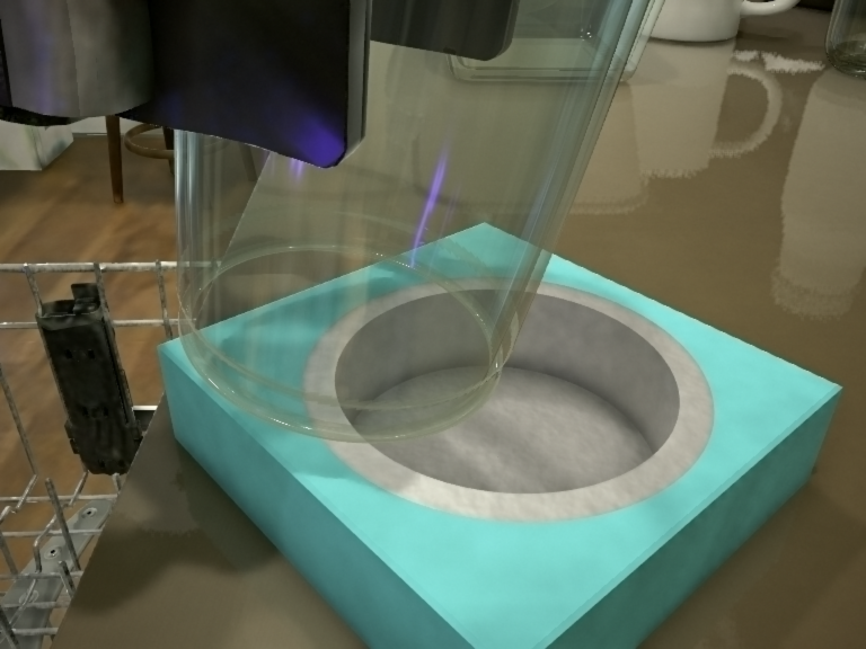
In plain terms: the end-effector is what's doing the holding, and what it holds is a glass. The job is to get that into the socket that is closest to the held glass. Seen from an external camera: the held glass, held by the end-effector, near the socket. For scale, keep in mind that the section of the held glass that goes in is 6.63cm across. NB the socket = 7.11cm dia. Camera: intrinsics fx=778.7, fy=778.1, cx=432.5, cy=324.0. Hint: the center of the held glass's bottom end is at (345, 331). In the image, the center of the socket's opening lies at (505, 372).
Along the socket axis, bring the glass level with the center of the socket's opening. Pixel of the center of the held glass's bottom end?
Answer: (347, 374)

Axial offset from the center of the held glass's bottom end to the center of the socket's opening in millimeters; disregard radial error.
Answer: 10.6 mm

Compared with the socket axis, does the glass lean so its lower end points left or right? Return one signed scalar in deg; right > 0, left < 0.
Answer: -11

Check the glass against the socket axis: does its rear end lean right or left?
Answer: right

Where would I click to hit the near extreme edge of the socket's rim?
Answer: (520, 493)

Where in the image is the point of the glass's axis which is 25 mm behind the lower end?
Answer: (366, 223)

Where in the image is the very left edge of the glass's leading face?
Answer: (183, 302)

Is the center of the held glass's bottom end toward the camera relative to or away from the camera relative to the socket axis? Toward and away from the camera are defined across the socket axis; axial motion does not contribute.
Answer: toward

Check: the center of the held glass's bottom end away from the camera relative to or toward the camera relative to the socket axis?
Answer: toward

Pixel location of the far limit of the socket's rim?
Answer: (494, 289)

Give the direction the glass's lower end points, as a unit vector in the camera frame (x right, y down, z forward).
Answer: [-0.22, 0.80, 0.57]

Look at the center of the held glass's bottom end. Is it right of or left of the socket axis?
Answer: left

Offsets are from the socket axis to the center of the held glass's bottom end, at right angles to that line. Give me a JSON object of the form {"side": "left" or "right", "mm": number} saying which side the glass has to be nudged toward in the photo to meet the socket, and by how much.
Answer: {"side": "right", "mm": 32.9}

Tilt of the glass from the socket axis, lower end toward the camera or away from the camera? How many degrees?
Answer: away, 3°

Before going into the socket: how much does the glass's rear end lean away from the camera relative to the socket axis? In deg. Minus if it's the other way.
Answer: -3
